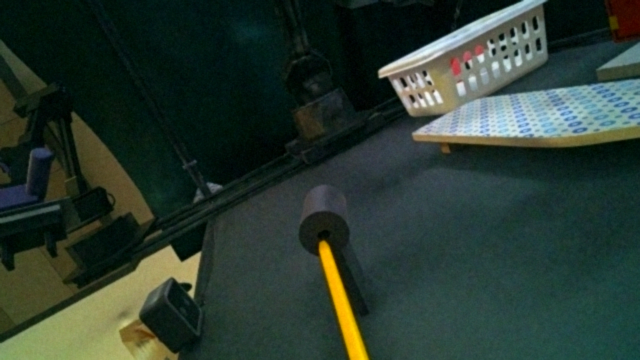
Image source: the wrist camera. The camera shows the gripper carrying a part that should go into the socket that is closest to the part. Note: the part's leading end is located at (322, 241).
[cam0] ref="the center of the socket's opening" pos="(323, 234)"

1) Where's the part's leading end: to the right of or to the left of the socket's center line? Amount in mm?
1 mm left
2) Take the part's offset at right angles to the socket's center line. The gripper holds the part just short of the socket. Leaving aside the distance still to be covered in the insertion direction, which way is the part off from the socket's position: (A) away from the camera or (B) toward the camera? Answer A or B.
A
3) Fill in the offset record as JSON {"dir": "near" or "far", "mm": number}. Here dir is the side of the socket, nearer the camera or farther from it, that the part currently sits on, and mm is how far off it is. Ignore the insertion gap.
{"dir": "far", "mm": 4}
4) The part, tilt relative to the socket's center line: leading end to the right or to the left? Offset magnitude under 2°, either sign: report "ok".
left
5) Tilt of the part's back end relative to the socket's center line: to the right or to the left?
right
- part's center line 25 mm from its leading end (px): (328, 262)
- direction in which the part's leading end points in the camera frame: [-0.14, -0.30, 0.94]
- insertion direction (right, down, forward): [0.03, -0.29, 0.96]
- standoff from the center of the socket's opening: 1 mm
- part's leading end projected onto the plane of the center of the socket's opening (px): (322, 240)
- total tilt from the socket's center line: 10°
